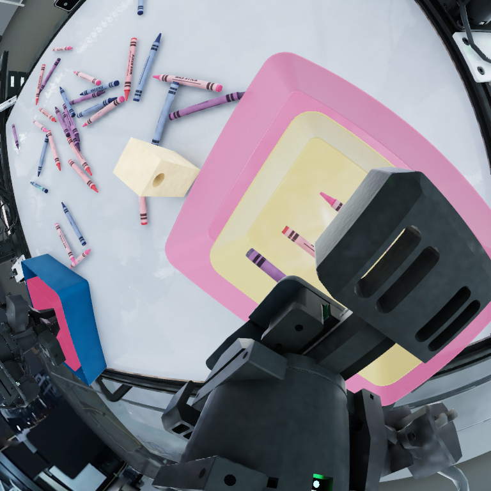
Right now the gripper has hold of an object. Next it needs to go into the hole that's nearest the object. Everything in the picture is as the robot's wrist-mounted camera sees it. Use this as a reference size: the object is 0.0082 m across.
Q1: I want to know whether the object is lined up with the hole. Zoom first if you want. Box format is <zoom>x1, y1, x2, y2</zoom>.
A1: <zoom>130, 130, 320, 320</zoom>
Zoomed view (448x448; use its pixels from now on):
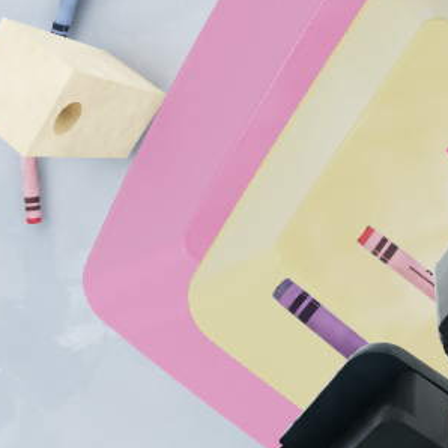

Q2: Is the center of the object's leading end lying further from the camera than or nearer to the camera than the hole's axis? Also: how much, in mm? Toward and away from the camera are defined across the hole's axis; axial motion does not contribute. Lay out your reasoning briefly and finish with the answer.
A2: Leading end at (279, 286), hole at (67, 118)
Gap along the axis ≈ 92.6 mm
Pushed straight in, it lands at (71, 121)
Its miss has a component of 4.9 px further from the camera
Scale that way ≈ 1.41 px/mm
Offset = 4.9 / 1.41 = 3.5 mm
Final answer: 3.5 mm further
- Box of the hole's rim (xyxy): [53, 101, 81, 134]
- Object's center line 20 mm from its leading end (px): (328, 327)
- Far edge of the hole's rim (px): (75, 124)
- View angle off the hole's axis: 59 degrees
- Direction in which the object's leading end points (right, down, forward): [-0.76, -0.63, 0.16]
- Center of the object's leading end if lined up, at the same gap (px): (278, 286)
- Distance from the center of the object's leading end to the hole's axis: 3.5 mm
